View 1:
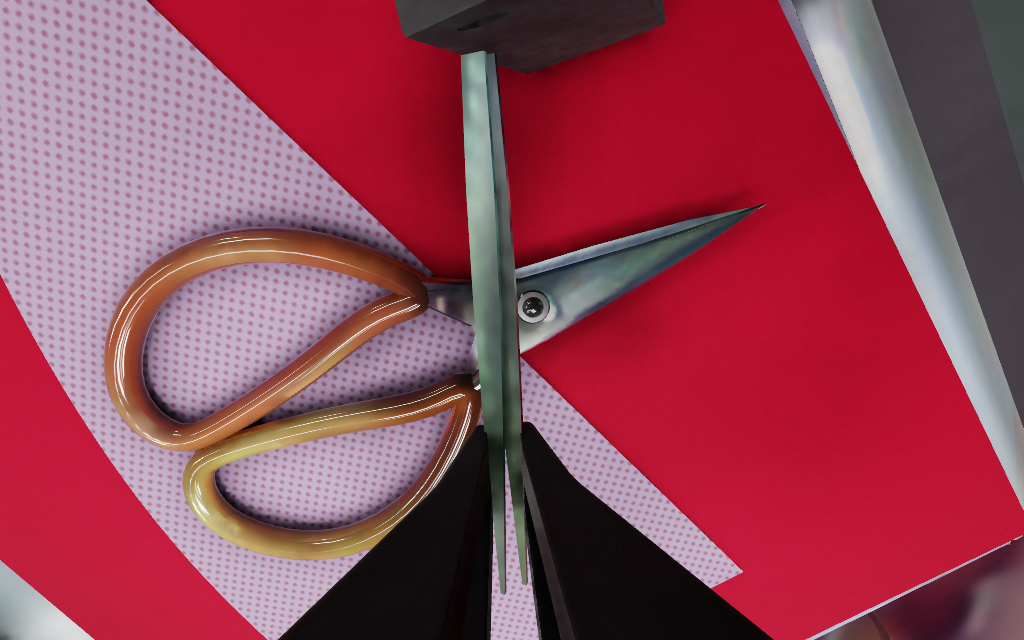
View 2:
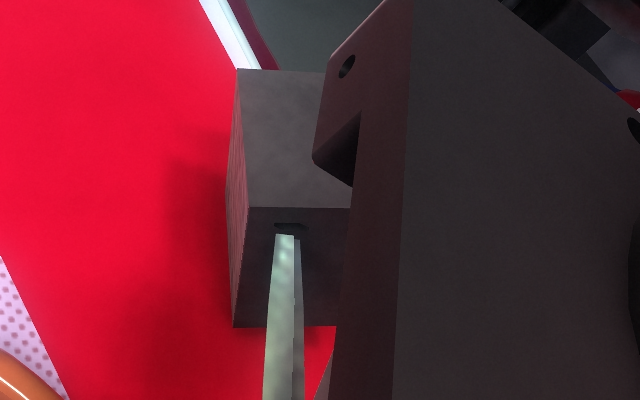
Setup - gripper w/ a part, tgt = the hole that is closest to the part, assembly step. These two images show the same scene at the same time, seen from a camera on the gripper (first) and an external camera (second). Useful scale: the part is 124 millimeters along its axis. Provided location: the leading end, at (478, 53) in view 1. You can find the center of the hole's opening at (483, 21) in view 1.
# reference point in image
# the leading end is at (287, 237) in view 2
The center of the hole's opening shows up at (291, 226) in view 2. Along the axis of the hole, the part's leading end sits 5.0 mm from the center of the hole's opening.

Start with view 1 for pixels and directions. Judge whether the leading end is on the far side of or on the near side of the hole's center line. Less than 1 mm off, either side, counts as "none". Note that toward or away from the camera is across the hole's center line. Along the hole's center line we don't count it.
none
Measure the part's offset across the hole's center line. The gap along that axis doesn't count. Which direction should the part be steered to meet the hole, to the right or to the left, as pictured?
It should be steered to the right.
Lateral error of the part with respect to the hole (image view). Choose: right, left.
Left
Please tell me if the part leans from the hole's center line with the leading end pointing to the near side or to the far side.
Far side
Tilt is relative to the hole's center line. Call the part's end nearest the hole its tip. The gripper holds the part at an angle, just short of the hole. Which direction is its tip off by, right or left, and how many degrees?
Right, 9 degrees
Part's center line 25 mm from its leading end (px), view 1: (487, 190)
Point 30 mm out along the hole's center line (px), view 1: (518, 185)
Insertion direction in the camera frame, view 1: [-0.22, -0.94, -0.27]
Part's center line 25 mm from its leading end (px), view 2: (285, 306)
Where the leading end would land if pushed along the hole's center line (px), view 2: (285, 223)
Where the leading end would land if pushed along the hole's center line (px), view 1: (472, 23)
